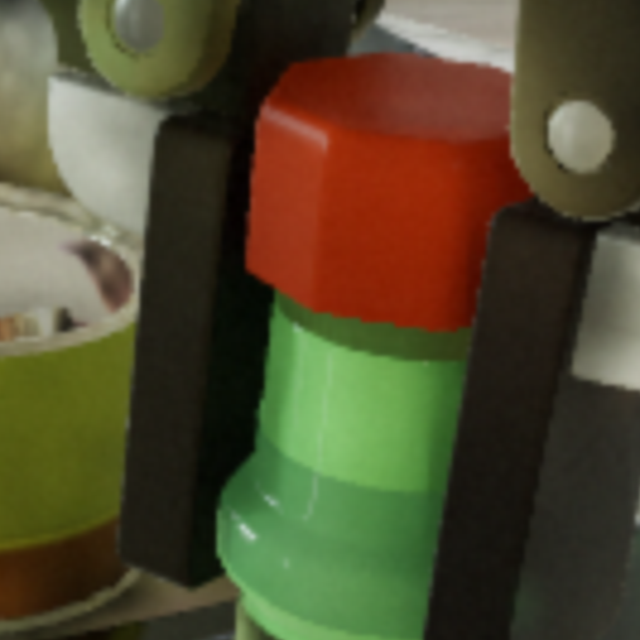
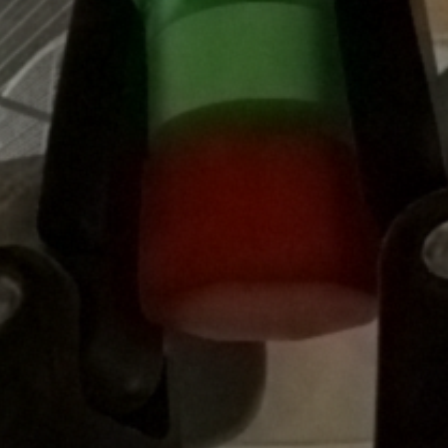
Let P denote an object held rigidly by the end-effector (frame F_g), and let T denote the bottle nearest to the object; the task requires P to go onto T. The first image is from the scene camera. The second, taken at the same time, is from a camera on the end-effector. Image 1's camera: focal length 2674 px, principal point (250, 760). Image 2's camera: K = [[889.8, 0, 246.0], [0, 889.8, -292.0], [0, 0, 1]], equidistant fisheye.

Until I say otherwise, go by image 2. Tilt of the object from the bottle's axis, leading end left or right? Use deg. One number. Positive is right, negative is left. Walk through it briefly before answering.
Leading end at (263, 186)
10 mm back along its center line: (266, 280)
If it were straight, that would be at (268, 280)
The difference has a component of 1.5 px left
At about 10.99 px/mm, that's 1.5 / 10.99 = 0.1 mm
Its tail end leans asin(0.1 / 10) = 1° that way, so its leading end points right
Answer: 1
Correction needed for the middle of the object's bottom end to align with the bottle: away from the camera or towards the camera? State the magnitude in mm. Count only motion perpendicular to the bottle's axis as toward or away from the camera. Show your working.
Image 2: leading end at (263, 186), bottle at (260, 150)
Image 1: leading end at (403, 269), bottle at (415, 303)
Let g be the gap along the axis, d the offset away from image 2's camera, and s the offset to the right in image 2
s ≈ 0.2 mm
In image 2 it looks 3.7 mm out along the axis: 0.9 g + 0.43 d = 3.7
In image 1 it looks 2.4 mm out along the axis: 0.93 g - 0.27 d - 0.26 s = 2.4
Solving: g = 3.2 mm, d = 1.9 mm
Answer: Towards, 1.9 mm
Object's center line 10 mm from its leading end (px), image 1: (416, 141)
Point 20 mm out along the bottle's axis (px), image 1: (442, 47)
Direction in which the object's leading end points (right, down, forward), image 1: [-0.07, 0.85, 0.51]
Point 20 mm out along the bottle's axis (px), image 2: (268, 344)
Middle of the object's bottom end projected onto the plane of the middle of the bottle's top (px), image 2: (262, 158)
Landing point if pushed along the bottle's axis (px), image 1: (399, 309)
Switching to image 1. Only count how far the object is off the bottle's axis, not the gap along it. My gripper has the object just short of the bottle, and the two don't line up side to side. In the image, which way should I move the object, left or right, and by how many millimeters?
Right, 1.1 mm
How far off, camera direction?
1.4 mm too close to the camera.
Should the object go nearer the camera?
No
